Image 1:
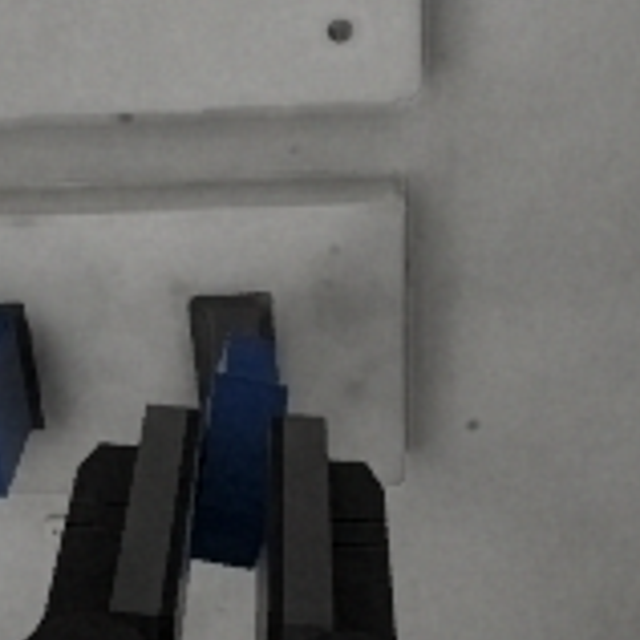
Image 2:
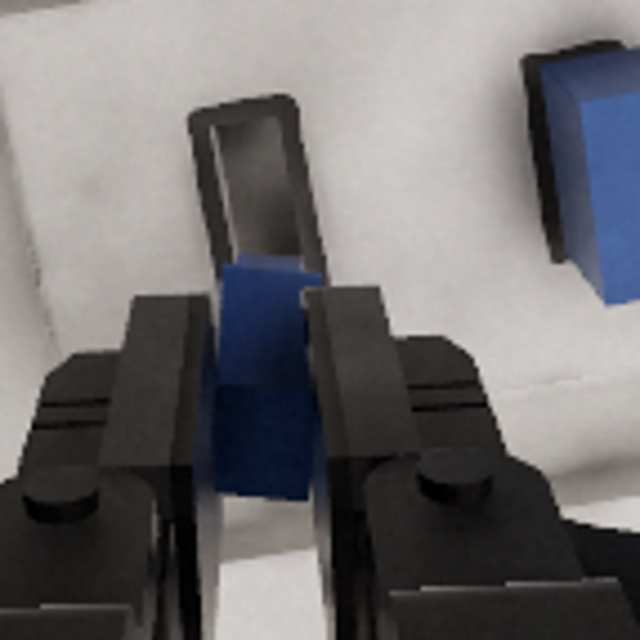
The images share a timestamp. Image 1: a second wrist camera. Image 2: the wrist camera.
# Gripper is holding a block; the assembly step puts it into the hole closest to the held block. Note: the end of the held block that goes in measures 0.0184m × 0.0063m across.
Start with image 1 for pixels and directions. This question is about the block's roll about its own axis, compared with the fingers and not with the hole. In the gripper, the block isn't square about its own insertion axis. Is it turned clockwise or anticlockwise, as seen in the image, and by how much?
clockwise, 9°

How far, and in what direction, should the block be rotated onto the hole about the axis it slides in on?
16 degrees counterclockwise

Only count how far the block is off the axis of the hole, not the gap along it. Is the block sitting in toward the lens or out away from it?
in

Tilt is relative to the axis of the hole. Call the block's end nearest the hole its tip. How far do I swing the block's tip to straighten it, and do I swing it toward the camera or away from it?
5°, away from the camera

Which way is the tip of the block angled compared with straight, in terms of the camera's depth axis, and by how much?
Toward the camera, 5°

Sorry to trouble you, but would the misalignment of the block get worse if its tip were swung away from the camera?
No
